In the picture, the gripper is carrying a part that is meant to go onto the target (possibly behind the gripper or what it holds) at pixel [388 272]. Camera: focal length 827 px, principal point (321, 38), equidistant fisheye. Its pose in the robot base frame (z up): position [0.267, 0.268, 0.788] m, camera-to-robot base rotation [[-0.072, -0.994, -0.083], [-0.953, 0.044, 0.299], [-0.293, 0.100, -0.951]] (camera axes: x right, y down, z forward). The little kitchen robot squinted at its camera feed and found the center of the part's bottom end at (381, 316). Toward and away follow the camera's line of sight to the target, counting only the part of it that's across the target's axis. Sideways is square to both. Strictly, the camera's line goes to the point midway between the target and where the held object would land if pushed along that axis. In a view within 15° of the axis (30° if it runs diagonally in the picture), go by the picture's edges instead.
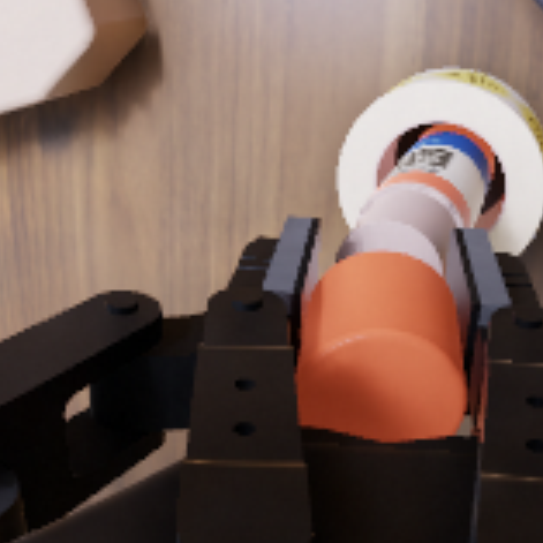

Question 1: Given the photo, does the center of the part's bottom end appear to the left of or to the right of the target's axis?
right

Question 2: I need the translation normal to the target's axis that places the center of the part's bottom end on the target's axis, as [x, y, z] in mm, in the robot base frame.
[-2.4, 5.2, 0.0]

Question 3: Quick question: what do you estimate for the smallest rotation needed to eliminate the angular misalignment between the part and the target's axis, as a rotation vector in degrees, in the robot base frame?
[-12, 5, 0]

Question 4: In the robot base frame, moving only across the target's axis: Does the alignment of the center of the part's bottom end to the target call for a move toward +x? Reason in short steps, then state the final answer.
Move to the right ≈ -3.3 mm, along [-0.50, -0.86, 0.00]
Move away from the viewer ≈ 4.7 mm, along [-0.86, 0.50, 0.00]
x: -3.3 × -0.5 + 4.7 × -0.86 = -2.4 mm
So: no

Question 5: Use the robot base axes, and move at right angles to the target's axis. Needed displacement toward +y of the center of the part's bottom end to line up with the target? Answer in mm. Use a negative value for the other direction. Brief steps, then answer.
Move to the right ≈ -3.3 mm, along [-0.50, -0.86, 0.00]
Move away from the viewer ≈ 4.7 mm, along [-0.86, 0.50, 0.00]
y: -3.3 × -0.86 + 4.7 × 0.5 = 5.2 mm
So: 5.2

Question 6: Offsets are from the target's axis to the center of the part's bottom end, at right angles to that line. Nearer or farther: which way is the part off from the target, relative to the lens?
Nearer

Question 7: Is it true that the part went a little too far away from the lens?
No

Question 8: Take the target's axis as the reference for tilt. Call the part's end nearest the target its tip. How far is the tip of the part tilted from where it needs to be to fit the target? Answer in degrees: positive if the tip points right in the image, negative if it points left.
-13°

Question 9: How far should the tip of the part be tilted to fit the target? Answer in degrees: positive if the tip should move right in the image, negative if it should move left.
+13°

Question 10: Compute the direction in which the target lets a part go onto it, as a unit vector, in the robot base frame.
[0.00, 0.00, -1.00]

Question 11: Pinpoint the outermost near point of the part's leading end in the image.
(416, 257)

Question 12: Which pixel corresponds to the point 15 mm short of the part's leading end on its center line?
(380, 359)

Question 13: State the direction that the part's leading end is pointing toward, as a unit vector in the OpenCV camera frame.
[0.08, -0.17, 0.98]

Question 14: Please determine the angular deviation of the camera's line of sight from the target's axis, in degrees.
25°

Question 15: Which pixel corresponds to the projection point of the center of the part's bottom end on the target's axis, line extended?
(354, 326)

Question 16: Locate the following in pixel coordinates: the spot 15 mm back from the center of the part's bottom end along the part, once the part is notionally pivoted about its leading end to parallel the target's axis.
(361, 353)

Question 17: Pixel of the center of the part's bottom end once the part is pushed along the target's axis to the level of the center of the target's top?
(411, 263)
